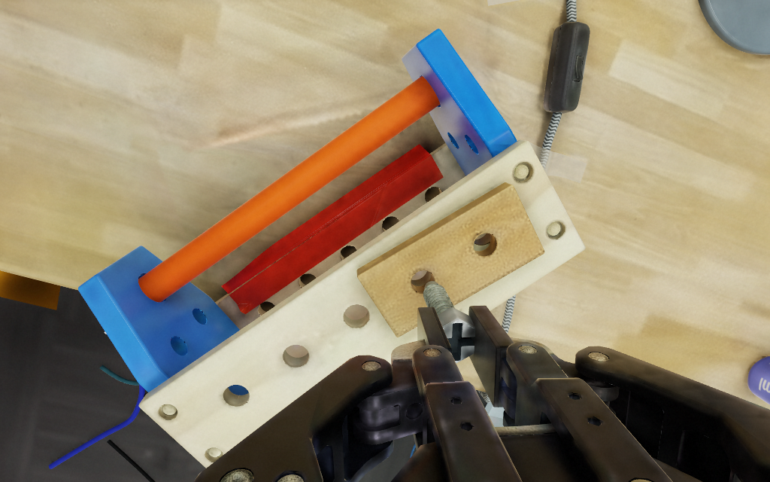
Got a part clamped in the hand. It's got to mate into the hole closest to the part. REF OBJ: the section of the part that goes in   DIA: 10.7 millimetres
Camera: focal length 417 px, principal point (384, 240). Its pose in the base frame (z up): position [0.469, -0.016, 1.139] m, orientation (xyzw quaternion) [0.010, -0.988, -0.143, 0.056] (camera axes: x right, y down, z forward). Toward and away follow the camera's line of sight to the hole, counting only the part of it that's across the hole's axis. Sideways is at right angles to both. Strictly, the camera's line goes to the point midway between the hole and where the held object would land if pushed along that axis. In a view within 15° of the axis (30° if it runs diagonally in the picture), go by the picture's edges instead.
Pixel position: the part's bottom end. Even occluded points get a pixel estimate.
(431, 287)
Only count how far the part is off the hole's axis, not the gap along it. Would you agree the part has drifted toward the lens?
No
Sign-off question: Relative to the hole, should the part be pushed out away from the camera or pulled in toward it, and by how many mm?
In toward the camera, 2 mm
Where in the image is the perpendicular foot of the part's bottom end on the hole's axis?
(425, 286)
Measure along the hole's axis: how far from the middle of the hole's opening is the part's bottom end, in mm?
5 mm
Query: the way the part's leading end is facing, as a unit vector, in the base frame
[-0.03, -0.02, -1.00]
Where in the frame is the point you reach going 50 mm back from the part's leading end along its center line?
(455, 340)
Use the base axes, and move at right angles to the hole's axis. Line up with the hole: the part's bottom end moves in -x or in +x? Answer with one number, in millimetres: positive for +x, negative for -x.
+3
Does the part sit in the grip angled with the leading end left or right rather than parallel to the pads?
Left
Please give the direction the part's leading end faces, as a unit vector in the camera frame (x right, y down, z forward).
[-0.08, -0.30, 0.95]
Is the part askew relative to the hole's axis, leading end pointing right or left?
Right
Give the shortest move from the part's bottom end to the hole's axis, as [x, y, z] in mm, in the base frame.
[3.3, -0.6, 0.0]
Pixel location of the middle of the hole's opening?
(423, 282)
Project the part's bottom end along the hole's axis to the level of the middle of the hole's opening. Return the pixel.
(429, 283)
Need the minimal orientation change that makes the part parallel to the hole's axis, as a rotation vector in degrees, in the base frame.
[1, -1, 0]
